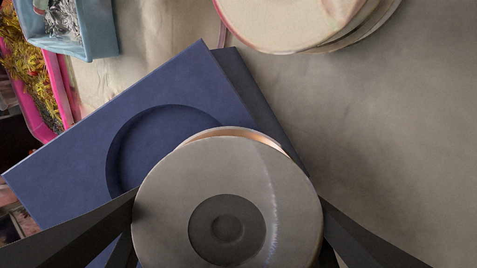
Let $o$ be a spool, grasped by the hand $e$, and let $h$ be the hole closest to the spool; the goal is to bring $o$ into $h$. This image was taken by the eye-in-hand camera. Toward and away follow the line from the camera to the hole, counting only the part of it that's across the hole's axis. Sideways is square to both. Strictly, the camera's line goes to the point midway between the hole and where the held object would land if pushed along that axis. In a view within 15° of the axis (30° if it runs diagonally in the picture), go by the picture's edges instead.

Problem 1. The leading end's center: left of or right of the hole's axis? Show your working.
Leading end at [230, 200], hole at [173, 172]
Gap along the axis ≈ 17.1 mm
Pushed straight in, it lands at [231, 189]
Its miss has a component of 58.8 px right
Scale that way ≈ 1.92 px/mm
Offset = 58.8 / 1.92 = 30.6 mm
Answer: right

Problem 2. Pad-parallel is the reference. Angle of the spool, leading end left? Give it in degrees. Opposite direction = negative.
-1

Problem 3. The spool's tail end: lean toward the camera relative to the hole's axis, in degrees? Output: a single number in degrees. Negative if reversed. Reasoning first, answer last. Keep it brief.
If it were straight, the spool would be seen about 19° from end-on
It's seen about 24° from end-on
Its tail end leans 24 - 19 = 5° away from the camera, so its leading end points toward the camera
Answer: -5

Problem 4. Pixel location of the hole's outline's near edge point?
[205, 112]

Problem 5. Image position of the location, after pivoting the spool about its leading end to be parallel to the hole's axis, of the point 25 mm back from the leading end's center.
[228, 223]

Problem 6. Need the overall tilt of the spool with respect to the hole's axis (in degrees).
5°
